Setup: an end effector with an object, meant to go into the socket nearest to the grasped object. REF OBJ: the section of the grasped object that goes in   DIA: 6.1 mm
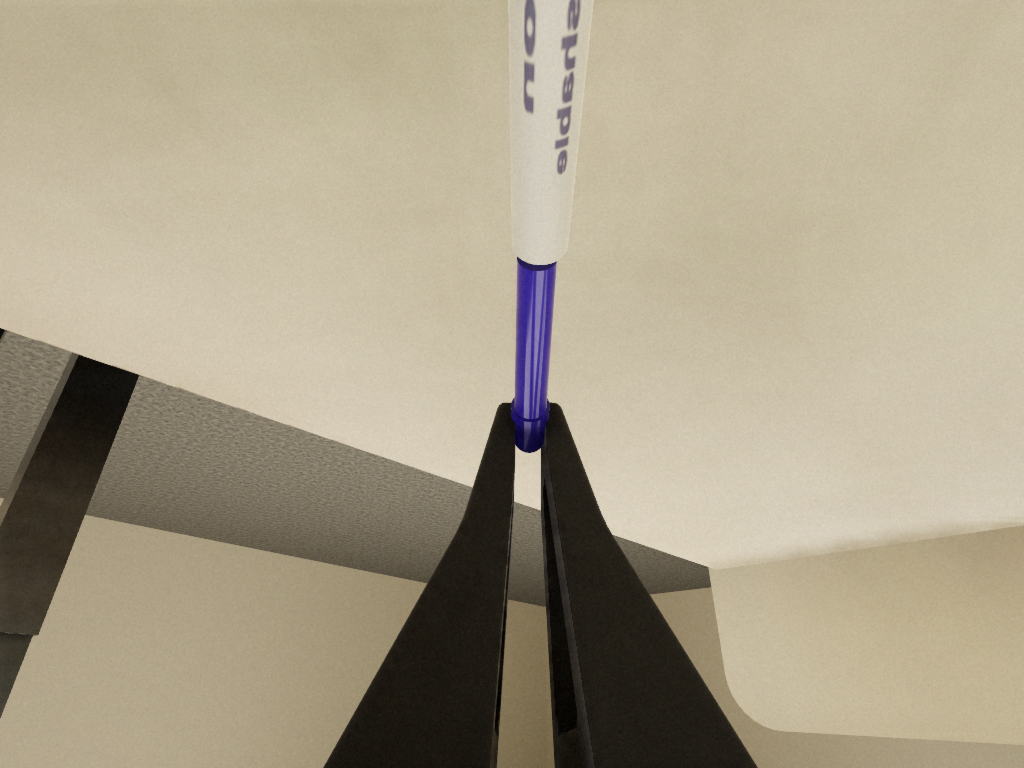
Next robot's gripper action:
Swing the object's back end 9 deg away from the camera, pivoting on its leading end. Shift the object 0.7 mm away from the camera. Then push it straight in.
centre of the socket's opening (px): (539, 243)
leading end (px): (537, 258)
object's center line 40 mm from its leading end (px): (530, 416)
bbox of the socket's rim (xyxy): [516, 226, 563, 261]
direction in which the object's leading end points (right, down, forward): [0.00, -0.63, -0.77]
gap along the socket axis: 2.3 mm
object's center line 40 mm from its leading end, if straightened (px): (531, 390)
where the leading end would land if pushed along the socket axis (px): (537, 247)
